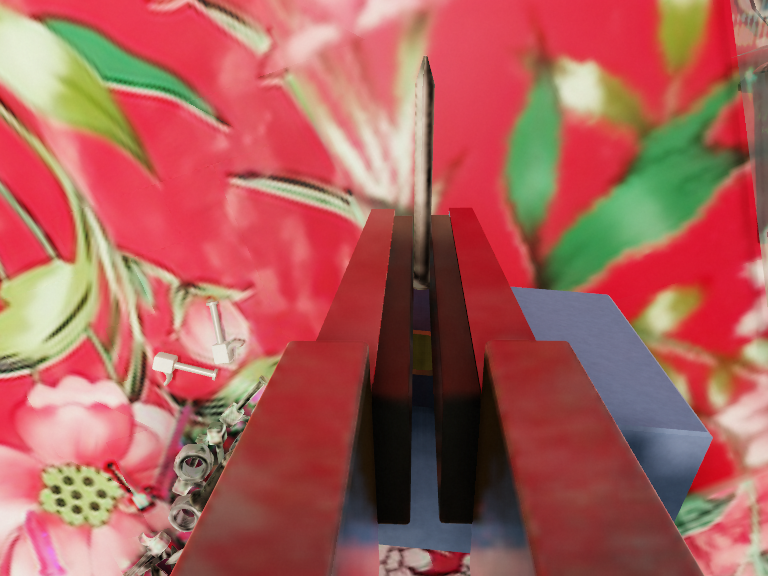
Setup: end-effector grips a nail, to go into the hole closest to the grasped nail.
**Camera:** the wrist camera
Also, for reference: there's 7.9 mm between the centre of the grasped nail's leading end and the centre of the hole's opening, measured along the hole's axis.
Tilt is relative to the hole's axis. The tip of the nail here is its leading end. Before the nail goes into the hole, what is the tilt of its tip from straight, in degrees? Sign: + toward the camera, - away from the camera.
-7°

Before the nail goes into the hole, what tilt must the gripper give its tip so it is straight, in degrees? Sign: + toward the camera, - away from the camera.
+7°

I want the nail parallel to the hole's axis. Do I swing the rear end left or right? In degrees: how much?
4° right

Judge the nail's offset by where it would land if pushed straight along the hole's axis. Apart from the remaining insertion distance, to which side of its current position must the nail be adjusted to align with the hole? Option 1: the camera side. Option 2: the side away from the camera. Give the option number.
1

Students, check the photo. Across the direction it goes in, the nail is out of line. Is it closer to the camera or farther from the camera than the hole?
Farther

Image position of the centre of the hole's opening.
(419, 351)

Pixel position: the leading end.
(421, 283)

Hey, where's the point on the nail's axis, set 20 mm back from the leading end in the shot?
(423, 166)

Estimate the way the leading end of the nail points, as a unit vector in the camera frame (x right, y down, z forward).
[0.02, 0.84, 0.54]

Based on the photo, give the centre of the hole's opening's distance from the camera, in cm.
8.2 cm

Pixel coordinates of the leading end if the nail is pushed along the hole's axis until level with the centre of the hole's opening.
(417, 324)
